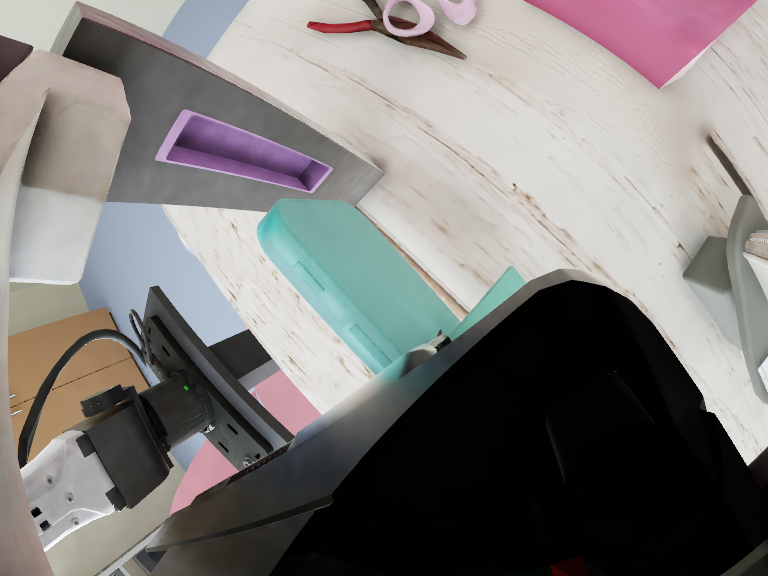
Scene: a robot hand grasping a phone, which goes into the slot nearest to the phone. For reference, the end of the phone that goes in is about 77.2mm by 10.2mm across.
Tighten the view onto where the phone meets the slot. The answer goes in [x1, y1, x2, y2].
[50, 0, 520, 470]
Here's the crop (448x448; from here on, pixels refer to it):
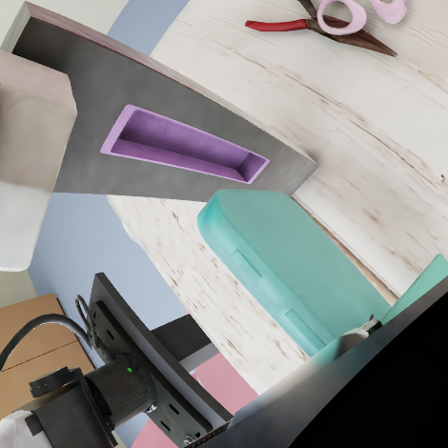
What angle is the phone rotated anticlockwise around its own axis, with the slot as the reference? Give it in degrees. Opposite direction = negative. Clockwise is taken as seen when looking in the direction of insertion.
+0.3
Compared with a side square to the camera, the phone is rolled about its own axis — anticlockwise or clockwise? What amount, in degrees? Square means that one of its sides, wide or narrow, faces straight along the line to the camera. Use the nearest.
17.9° anticlockwise
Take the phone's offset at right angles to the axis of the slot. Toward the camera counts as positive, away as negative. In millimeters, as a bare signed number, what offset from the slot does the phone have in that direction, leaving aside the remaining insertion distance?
-13.0
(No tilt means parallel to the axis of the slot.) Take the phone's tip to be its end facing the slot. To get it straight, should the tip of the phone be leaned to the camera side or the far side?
Lean it 7.3° to the far side.
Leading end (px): (248, 198)
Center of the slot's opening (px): (207, 154)
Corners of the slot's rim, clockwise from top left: (136, 107), (267, 159), (247, 182), (109, 152)
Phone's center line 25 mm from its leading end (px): (291, 246)
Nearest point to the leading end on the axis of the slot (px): (237, 187)
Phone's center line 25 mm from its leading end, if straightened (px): (290, 245)
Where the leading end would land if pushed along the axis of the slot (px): (219, 167)
